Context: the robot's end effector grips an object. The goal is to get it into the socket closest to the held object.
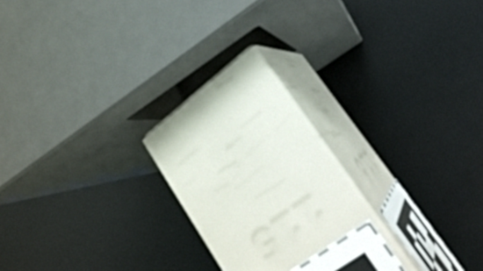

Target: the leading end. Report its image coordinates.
(228, 91)
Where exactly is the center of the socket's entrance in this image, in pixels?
(221, 80)
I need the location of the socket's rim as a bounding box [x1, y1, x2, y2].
[124, 24, 297, 120]
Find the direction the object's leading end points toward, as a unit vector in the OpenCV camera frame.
[-0.57, -0.80, 0.21]
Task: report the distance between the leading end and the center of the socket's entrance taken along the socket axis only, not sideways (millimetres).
2.5 mm
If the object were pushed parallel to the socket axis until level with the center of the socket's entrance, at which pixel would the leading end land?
(222, 81)
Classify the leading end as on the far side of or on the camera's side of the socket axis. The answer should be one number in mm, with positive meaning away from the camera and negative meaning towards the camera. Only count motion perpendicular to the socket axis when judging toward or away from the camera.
1.1
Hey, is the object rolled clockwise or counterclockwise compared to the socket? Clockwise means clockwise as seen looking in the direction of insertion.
Counterclockwise
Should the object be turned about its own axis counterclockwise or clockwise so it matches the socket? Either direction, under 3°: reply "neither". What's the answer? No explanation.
Clockwise
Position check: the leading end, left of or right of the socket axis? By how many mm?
Right, 0.1 mm
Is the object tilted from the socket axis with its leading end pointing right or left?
Left
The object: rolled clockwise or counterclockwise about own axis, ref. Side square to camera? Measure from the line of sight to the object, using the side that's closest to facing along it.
Counterclockwise
